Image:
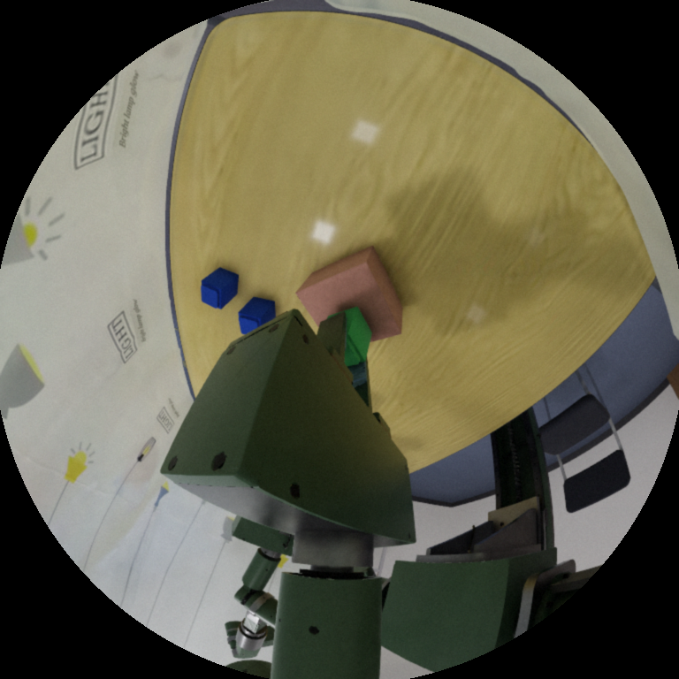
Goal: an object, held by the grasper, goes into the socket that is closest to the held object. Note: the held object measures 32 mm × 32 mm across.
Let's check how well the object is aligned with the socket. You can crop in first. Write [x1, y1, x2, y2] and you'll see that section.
[300, 290, 400, 390]
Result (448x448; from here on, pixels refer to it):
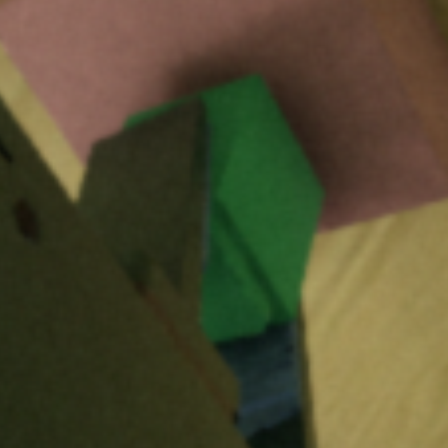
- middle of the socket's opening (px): (225, 157)
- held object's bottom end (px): (226, 154)
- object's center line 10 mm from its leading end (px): (216, 183)
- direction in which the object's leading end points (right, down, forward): [0.25, -0.64, 0.72]
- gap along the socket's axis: 1 mm
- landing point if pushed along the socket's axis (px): (227, 151)
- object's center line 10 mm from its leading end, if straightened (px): (216, 182)
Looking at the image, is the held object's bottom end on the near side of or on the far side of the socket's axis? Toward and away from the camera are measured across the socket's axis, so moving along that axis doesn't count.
near side
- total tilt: 1°
